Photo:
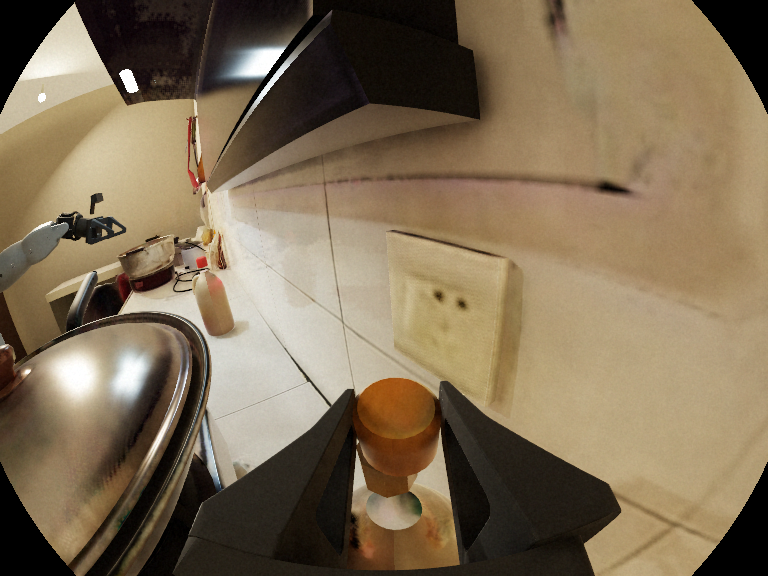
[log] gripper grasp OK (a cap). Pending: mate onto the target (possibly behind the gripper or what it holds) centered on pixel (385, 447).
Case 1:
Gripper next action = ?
Tilt the cap's tail end 2 degrees to the left and 9 degrees away from the viewer, pivoting on its lower end. Shift the cap 6.2 mm to the left and 3.1 mm away from the viewer. Then guide it straight on.
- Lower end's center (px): (399, 442)
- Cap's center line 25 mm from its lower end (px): (400, 411)
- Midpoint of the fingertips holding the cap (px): (396, 397)
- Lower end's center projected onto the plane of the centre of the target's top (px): (400, 451)
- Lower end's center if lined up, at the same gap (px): (384, 438)
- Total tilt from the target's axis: 9 degrees
